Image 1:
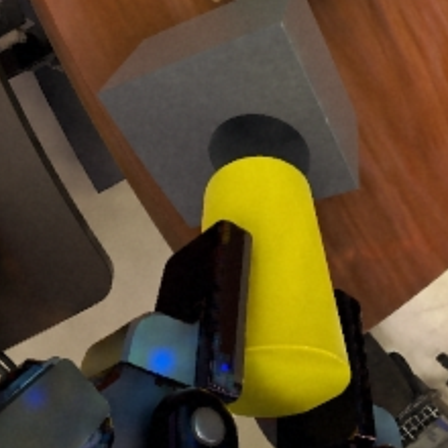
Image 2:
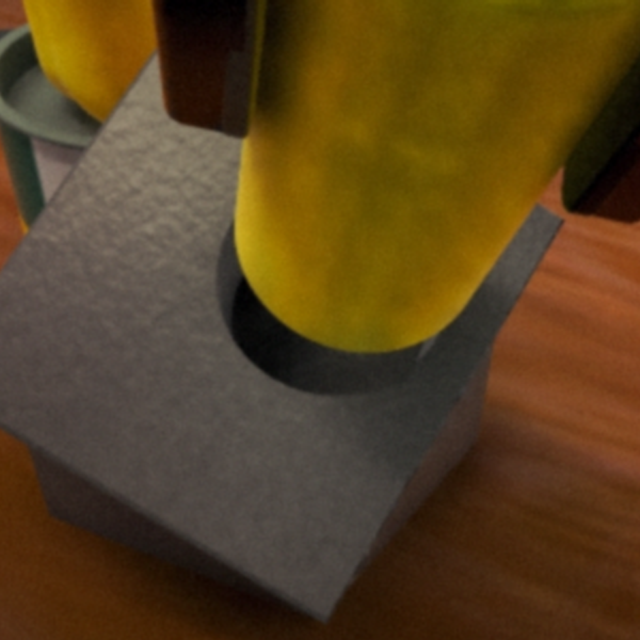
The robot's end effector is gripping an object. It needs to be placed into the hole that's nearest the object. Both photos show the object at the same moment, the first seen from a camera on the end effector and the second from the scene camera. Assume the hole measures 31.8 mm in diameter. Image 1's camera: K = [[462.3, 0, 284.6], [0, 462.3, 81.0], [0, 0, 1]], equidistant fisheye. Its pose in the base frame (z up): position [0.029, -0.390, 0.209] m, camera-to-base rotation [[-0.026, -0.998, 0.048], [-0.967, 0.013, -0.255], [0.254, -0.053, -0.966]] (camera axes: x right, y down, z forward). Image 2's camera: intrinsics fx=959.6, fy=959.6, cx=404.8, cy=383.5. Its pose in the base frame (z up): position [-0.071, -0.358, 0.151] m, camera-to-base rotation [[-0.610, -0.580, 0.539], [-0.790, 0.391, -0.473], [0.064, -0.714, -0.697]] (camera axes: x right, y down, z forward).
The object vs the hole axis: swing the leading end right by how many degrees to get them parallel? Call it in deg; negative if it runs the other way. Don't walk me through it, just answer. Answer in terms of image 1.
10

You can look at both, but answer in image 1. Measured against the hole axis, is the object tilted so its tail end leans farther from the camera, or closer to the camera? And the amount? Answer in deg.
Closer, 7°

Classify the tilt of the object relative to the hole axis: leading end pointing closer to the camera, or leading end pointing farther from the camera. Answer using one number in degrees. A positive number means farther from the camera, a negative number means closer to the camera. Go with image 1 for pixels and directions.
7
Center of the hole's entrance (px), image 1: [258, 157]
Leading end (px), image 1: [257, 199]
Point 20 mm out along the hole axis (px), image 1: [247, 201]
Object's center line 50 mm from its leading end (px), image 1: [269, 352]
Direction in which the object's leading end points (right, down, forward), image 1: [-0.09, -0.41, 0.91]
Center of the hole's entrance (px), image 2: [335, 279]
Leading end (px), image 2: [361, 236]
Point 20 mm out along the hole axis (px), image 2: [341, 238]
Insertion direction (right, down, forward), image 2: [-0.11, 0.13, 0.99]
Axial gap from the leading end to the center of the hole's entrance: 18.0 mm
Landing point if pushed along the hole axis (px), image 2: [353, 273]
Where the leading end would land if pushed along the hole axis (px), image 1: [266, 159]

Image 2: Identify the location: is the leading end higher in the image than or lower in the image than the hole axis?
Higher
